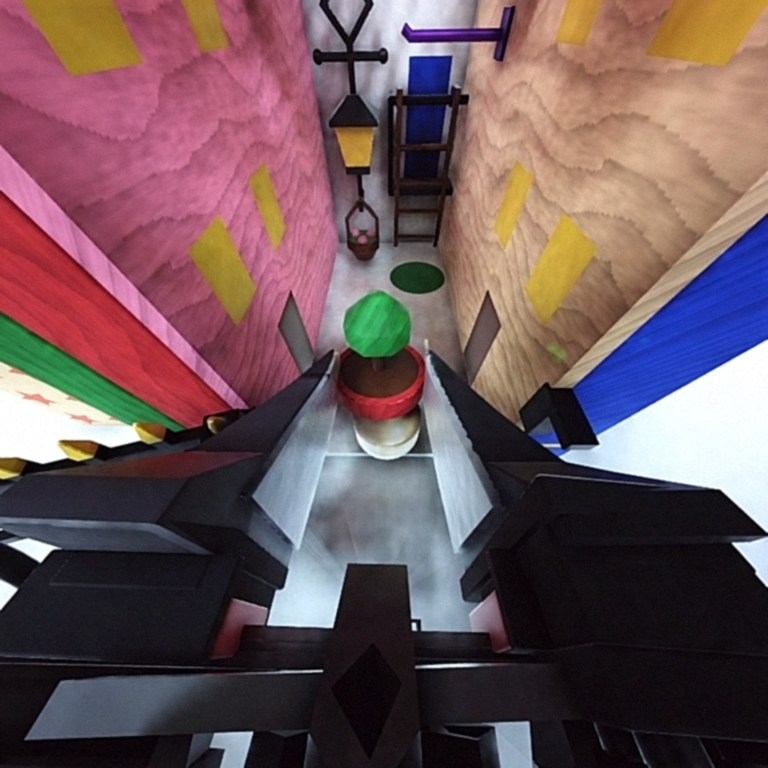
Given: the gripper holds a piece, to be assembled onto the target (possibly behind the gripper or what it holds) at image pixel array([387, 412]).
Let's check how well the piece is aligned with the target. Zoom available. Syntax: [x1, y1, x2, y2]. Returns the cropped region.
[280, 270, 500, 490]
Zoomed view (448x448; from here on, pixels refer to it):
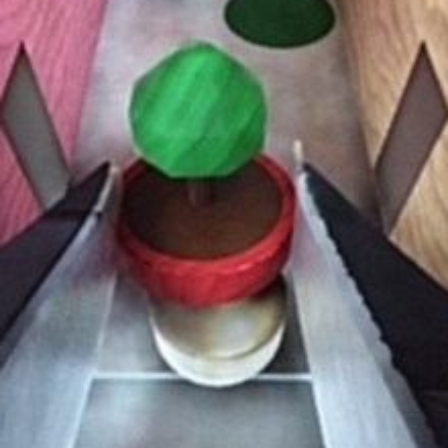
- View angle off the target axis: 27.7°
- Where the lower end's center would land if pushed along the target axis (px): (205, 244)
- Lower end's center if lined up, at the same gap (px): (217, 278)
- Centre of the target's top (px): (217, 289)
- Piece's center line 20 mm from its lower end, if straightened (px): (202, 170)
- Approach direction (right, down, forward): [0.01, 0.56, 0.83]
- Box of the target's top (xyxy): [148, 232, 287, 356]
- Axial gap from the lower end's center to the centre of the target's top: 4.9 mm
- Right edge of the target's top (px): (288, 288)
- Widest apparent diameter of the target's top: 139 px
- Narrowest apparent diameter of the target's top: 124 px
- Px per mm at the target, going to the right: 4.8
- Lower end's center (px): (204, 231)
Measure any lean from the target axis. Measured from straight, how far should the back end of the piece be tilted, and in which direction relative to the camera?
7.2°, toward the camera
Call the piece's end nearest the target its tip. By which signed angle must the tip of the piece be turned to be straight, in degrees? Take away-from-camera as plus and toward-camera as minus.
+7.2°
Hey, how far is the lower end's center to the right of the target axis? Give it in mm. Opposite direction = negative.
-2.6
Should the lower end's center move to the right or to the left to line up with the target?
Right
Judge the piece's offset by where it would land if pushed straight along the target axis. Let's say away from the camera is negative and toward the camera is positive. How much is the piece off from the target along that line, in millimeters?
-11.5 mm
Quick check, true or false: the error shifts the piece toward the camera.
False
